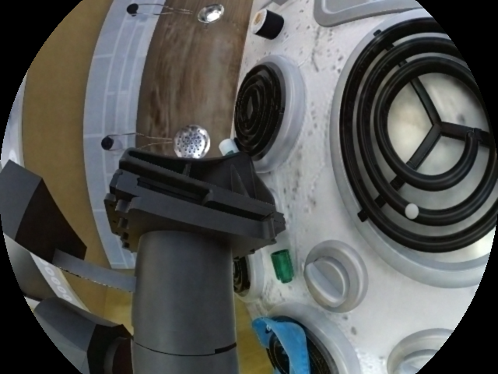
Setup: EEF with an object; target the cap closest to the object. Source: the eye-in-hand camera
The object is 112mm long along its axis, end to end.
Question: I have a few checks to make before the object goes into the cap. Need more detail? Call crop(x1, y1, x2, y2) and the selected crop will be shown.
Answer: crop(240, 190, 340, 290)
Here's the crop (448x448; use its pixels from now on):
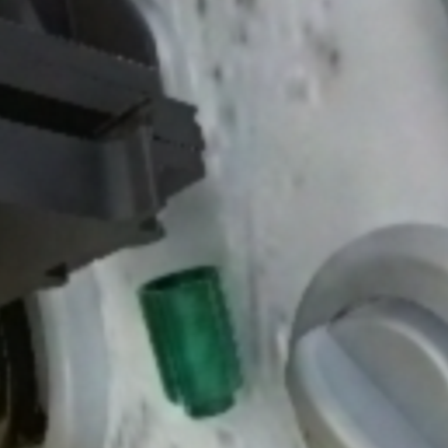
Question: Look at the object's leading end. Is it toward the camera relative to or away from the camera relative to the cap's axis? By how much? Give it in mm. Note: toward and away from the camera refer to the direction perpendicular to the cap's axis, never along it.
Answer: Can't tell exactly from this view: probably between 7 mm toward and 7 mm away. A closer look or another angle would help.
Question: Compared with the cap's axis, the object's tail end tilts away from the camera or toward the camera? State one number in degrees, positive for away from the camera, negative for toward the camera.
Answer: 8
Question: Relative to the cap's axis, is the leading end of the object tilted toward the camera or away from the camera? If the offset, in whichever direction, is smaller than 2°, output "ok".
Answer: toward
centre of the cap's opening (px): [179, 278]
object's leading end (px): [159, 240]
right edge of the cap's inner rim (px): [215, 268]
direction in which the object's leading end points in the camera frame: [0.41, 0.84, -0.36]
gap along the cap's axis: 8 mm
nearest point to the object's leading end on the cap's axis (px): [169, 239]
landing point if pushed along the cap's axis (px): [168, 278]
